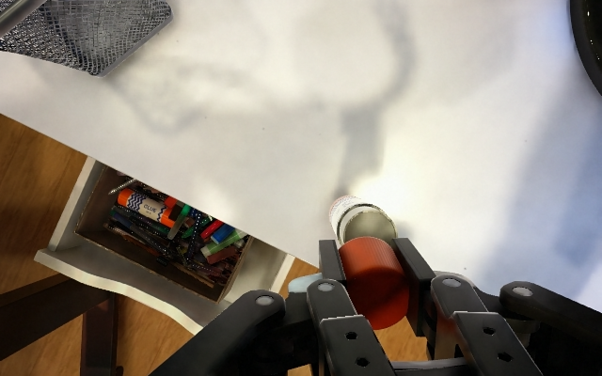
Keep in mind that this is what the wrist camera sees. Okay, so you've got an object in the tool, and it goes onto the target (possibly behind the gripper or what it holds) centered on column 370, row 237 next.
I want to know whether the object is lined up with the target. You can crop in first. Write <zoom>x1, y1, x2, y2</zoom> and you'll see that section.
<zoom>280, 150, 480, 350</zoom>
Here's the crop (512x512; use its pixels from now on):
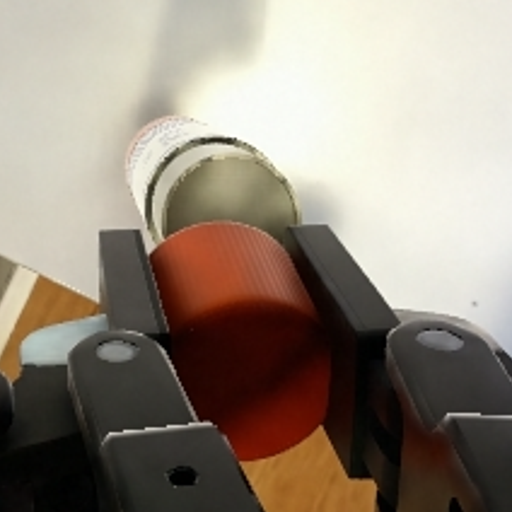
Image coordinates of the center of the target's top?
(231, 223)
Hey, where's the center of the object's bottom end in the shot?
(214, 296)
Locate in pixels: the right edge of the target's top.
(302, 223)
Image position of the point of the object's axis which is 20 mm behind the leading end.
(240, 368)
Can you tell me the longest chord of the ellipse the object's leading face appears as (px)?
169 px
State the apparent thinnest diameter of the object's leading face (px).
146 px
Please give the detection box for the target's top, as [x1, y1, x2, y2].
[161, 152, 302, 293]
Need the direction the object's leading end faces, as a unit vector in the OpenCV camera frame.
[-0.03, -0.33, 0.94]
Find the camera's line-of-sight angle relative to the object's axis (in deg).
32 degrees
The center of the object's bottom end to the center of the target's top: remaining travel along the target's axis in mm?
Can't tell exactly when looking along the axis: about 0 to 18 mm. A look from the side would settle it.
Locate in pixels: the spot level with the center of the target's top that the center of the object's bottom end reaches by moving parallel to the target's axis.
(209, 287)
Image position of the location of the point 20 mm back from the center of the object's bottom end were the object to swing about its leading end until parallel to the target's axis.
(233, 328)
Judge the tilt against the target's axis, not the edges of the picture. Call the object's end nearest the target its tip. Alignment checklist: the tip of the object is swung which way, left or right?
left
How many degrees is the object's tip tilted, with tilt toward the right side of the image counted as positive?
-3°
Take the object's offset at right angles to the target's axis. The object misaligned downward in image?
Yes
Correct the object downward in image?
No
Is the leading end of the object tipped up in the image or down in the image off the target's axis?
Up
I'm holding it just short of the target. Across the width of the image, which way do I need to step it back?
To the right.
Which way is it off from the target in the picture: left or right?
Left
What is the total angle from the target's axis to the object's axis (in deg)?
18 degrees
